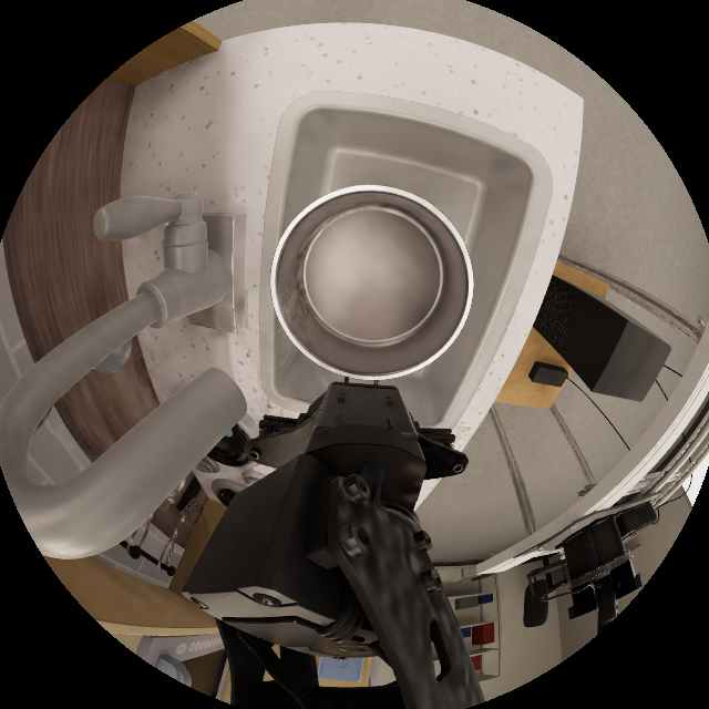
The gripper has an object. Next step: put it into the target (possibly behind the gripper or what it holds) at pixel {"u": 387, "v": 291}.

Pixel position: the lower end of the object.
[372, 278]

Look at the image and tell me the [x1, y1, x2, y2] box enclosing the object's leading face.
[300, 204, 445, 344]

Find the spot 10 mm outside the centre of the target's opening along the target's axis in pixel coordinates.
[387, 295]

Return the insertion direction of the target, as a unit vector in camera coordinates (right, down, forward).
[0.12, -0.51, 0.85]

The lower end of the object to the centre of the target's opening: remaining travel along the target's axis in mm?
Can't tell exactly from this far: roughly 11 to 29 mm. A closer look would help.

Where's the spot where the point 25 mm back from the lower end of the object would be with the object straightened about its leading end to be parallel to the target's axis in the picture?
[369, 291]

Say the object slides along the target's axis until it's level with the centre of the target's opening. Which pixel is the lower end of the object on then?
[374, 269]

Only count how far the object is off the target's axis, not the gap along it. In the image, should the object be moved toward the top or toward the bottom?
Bottom

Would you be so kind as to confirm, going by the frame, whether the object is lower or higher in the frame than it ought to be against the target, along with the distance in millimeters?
Higher, 14.3 mm

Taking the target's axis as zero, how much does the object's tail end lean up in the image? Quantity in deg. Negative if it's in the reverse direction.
2

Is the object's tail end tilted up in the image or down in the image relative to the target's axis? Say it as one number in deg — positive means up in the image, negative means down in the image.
2

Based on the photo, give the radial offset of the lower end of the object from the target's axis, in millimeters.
16.9 mm
